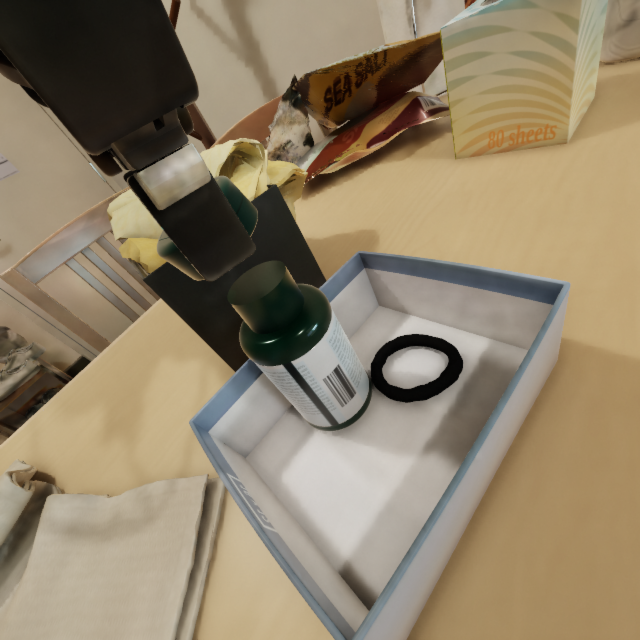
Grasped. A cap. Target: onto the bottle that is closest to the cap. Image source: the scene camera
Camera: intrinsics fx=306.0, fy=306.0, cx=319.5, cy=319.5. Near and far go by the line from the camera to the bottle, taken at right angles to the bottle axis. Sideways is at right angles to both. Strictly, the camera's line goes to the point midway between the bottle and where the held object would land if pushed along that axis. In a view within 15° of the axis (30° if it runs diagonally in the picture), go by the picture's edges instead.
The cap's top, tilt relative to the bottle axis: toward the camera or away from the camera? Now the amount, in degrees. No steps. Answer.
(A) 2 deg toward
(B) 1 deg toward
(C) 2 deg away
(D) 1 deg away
A

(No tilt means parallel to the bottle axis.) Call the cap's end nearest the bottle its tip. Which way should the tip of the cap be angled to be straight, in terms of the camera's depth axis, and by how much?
Toward the camera, 2°
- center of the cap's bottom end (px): [224, 243]
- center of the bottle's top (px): [256, 281]
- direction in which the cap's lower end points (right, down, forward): [0.57, 0.50, 0.65]
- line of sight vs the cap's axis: 71 deg
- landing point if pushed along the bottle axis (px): [252, 282]
